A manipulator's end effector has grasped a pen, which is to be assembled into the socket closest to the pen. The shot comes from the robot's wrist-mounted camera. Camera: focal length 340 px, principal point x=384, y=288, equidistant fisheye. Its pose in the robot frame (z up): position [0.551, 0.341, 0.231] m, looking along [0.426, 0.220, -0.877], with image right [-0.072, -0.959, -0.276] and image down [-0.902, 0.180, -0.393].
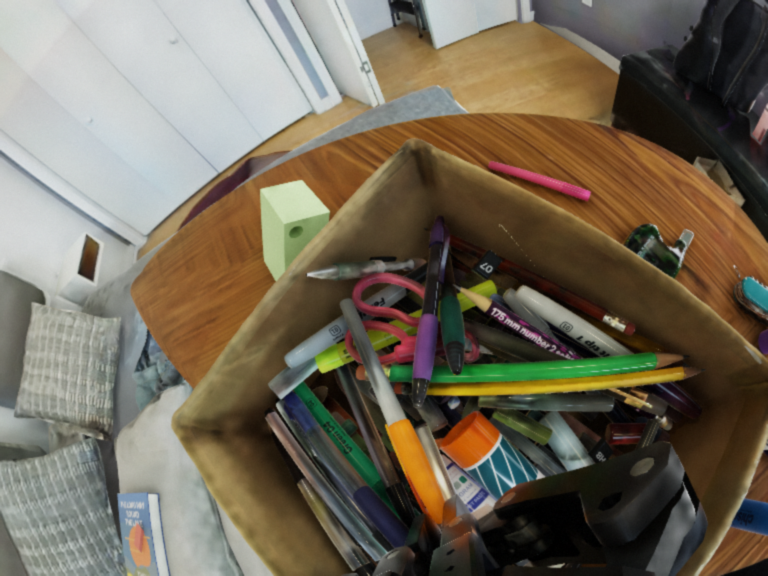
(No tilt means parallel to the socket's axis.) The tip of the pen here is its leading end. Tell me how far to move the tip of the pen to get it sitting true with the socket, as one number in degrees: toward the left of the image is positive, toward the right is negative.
12°
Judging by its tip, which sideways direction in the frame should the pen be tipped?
Left
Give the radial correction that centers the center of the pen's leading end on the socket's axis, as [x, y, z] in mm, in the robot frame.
[0.6, -0.9, 3.0]
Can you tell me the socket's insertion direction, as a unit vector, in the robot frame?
[0.85, 0.53, 0.00]
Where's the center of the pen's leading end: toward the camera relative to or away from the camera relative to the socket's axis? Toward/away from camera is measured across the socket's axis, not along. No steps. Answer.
Away
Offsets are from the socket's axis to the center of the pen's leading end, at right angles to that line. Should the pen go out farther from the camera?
No
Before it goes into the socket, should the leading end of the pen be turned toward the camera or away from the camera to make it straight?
toward
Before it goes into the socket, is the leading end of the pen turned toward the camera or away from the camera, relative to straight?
away
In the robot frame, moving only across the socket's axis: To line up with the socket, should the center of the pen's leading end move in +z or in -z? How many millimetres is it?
+z, 3 mm
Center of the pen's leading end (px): x=345, y=302
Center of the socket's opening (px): x=296, y=232
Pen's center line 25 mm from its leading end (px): x=360, y=338
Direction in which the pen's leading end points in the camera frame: [-0.37, -0.74, 0.56]
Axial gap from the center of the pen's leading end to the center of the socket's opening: 66 mm
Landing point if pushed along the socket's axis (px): x=297, y=235
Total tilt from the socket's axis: 13°
